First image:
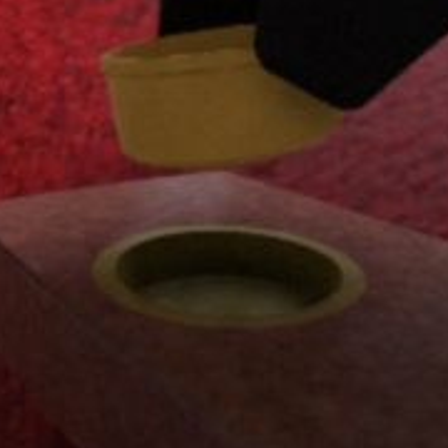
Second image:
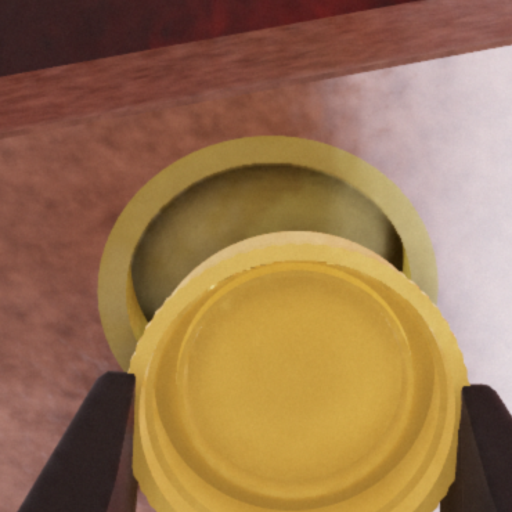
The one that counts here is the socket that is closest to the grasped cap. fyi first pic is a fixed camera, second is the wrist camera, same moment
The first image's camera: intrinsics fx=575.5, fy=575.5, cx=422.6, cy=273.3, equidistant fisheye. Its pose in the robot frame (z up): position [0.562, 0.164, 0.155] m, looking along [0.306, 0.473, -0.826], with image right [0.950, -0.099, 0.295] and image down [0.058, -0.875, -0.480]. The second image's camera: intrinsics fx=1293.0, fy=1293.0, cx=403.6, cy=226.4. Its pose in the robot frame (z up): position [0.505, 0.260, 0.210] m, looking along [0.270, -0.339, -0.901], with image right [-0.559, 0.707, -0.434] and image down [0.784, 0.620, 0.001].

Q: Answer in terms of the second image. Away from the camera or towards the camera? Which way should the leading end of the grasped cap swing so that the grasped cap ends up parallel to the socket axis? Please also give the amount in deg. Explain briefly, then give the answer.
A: If it were straight, the grasped cap would be seen about 30° from end-on
It's seen about 17° from end-on
Its tail end leans 30 - 17 = 13° towards the camera, so its leading end points away from the camera
Final answer: towards, 13°
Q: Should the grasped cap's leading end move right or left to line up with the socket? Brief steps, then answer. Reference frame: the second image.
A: Leading end at (295, 373), socket at (270, 295)
Gap along the axis ≈ 18.1 mm
Pushed straight in, it lands at (288, 293)
Its miss has a component of 17.4 px right
Scale that way ≈ 8.82 px/mm
Offset = 17.4 / 8.82 = 2.0 mm
Final answer: left
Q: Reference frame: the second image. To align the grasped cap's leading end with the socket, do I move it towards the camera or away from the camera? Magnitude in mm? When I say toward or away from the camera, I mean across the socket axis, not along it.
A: 0.0 mm
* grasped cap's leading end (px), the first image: (230, 133)
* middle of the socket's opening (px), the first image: (229, 265)
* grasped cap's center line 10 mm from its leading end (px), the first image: (224, 60)
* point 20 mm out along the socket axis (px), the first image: (240, 121)
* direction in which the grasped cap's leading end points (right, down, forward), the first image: [-0.01, 0.86, 0.50]
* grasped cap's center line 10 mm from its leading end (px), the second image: (298, 404)
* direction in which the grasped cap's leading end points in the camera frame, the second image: [-0.11, -0.17, 0.98]
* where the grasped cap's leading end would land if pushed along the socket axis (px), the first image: (221, 261)
